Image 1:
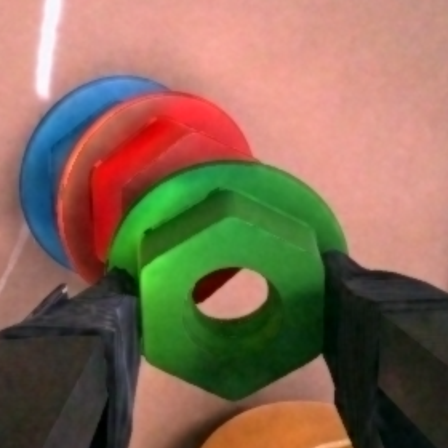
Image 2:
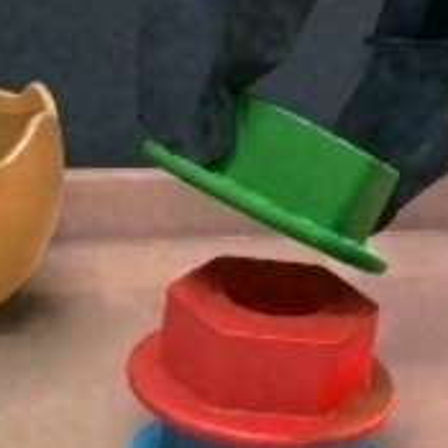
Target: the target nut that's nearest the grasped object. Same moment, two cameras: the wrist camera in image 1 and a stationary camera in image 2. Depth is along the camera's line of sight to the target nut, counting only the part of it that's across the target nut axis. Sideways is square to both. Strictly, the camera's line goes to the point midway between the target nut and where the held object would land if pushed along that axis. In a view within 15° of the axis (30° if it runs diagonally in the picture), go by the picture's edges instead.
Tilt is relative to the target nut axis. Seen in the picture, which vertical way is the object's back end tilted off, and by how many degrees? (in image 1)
Down, 18°

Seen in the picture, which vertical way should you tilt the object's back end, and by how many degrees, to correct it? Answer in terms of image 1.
Up, 18°

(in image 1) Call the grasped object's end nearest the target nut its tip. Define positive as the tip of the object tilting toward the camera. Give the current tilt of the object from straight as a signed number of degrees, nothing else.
-20

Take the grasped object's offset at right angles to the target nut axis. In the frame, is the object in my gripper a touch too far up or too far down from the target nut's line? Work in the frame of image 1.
down

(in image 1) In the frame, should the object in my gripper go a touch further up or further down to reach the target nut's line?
up

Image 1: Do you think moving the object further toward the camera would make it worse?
No

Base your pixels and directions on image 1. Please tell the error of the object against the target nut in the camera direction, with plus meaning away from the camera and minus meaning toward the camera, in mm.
+3.3 mm
